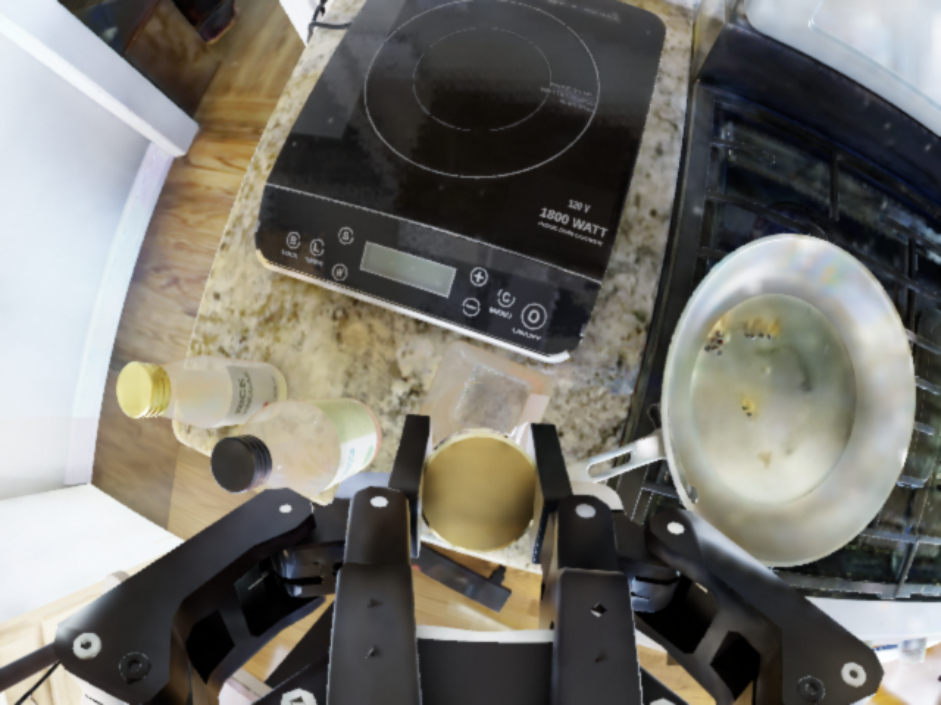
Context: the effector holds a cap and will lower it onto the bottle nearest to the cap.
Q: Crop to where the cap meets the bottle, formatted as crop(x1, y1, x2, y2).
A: crop(360, 350, 650, 640)
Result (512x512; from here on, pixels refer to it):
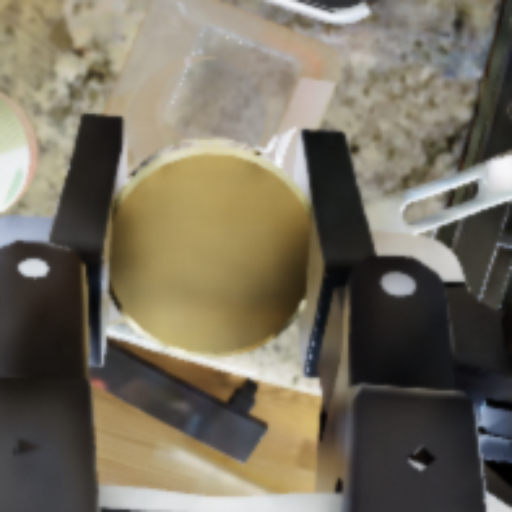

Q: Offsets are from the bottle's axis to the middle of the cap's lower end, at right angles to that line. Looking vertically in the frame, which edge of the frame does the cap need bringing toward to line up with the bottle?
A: The top edge

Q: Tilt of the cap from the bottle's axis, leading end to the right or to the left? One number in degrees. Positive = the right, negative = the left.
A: -5

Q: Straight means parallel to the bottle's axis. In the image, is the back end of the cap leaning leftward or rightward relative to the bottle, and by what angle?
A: Rightward, 5°

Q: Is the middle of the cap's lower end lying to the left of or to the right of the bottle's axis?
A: right

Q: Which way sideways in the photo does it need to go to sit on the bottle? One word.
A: left
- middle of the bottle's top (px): (198, 127)
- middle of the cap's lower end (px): (208, 234)
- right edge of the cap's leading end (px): (306, 232)
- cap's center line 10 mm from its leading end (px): (210, 246)
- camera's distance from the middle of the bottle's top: 14.4 cm

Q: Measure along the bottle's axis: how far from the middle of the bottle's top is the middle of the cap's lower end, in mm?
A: Hard to tell from nearly end-on: probably 6 to 21 mm. A side view would settle it.
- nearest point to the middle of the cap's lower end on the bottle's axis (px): (193, 133)
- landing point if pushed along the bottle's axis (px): (212, 219)
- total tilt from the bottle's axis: 5 degrees
